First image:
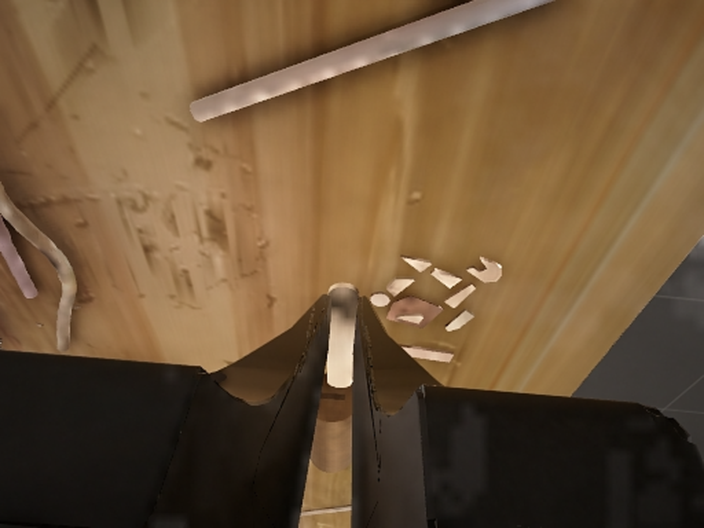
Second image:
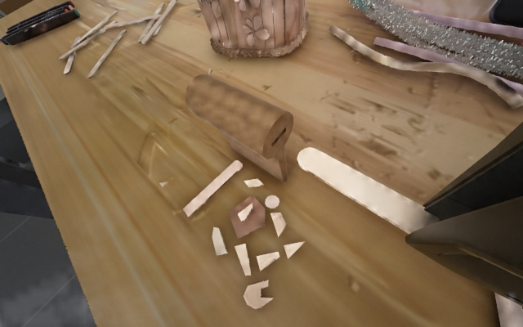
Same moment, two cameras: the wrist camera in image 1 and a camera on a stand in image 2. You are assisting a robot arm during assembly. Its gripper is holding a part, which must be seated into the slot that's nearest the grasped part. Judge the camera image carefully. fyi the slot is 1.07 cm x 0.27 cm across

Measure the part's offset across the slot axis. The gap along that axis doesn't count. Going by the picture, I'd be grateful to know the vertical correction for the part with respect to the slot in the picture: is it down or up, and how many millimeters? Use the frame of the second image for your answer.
Up, 2 mm
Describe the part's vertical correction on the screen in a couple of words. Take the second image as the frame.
Move it up
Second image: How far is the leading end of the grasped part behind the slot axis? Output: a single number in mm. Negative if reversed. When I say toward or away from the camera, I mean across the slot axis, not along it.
-3
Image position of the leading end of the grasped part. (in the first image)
(339, 385)
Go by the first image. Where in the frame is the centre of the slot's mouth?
(332, 396)
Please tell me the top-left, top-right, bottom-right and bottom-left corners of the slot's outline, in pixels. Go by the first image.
(320, 392), (345, 394), (344, 400), (319, 398)
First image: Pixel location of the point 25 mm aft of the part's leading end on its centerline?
(341, 349)
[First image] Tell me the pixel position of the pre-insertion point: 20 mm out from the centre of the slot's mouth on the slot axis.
(332, 370)
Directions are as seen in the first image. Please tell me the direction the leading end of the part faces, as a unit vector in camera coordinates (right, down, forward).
[-0.05, 0.70, 0.71]
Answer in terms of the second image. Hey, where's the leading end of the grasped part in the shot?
(299, 153)
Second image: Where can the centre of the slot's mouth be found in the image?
(279, 137)
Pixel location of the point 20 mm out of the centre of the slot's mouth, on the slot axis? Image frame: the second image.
(318, 158)
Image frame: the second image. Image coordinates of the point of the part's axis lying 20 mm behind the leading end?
(345, 180)
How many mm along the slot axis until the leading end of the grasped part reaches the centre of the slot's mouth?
13 mm
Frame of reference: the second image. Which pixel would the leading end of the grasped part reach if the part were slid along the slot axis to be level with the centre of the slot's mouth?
(274, 139)
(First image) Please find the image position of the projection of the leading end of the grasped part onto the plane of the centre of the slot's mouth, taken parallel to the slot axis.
(338, 401)
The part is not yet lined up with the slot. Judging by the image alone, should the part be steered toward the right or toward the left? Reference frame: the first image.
Toward the left
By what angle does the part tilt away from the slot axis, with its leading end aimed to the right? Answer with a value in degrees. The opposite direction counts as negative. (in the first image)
-0.7
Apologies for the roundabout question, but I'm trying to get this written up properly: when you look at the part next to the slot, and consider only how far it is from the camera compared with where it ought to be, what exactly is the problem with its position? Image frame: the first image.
It's too close to the camera
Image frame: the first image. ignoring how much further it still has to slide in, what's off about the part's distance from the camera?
it's too close
